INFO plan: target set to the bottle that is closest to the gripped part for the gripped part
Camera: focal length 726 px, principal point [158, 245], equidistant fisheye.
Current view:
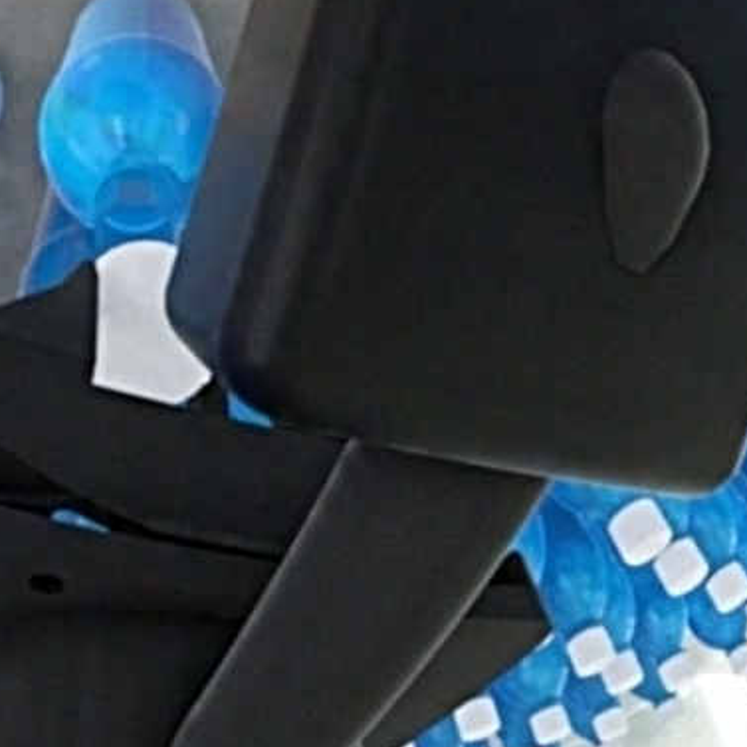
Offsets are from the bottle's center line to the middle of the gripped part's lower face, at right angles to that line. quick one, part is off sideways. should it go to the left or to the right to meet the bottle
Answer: to the left

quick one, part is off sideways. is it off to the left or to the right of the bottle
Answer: to the right

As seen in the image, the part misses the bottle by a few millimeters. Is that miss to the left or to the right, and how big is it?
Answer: To the right, 3.2 mm

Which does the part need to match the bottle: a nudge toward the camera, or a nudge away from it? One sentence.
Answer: It needs a nudge away from the camera.
